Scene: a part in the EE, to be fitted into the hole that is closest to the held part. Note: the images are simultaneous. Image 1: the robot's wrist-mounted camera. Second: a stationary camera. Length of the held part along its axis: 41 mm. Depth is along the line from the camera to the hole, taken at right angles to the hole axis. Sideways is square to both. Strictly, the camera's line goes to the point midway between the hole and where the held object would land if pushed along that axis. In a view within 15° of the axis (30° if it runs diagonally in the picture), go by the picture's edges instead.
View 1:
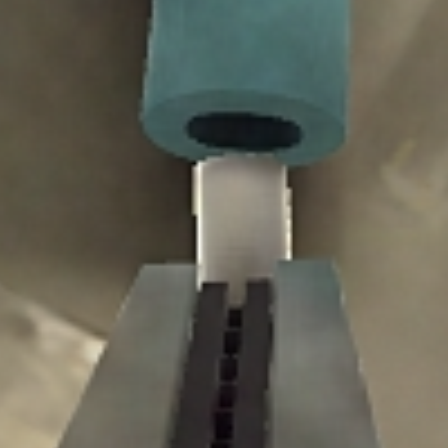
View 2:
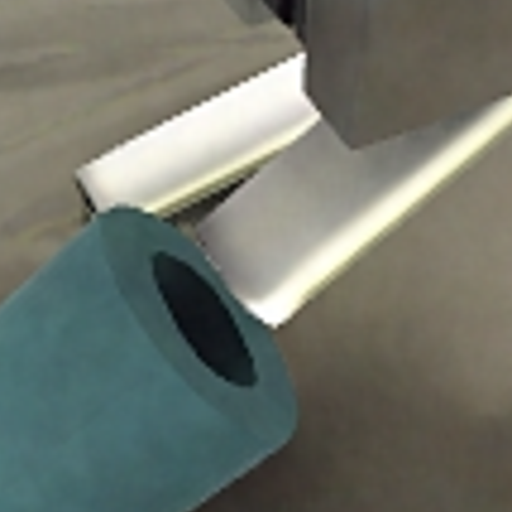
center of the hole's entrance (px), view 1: (244, 132)
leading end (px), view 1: (240, 163)
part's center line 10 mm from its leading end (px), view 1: (244, 275)
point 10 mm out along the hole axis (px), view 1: (237, 238)
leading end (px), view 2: (232, 279)
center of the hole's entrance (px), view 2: (204, 318)
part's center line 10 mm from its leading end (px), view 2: (356, 174)
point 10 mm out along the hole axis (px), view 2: (323, 222)
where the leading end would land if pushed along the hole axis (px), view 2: (190, 313)
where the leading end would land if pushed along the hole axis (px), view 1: (243, 125)

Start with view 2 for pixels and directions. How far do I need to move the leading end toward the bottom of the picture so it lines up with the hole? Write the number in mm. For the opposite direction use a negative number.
0.8

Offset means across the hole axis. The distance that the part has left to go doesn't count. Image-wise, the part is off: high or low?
High

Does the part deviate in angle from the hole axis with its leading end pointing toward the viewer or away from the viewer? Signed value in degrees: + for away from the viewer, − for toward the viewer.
-8

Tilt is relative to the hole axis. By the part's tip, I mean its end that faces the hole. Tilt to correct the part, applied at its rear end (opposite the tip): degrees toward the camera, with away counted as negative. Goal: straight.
8°
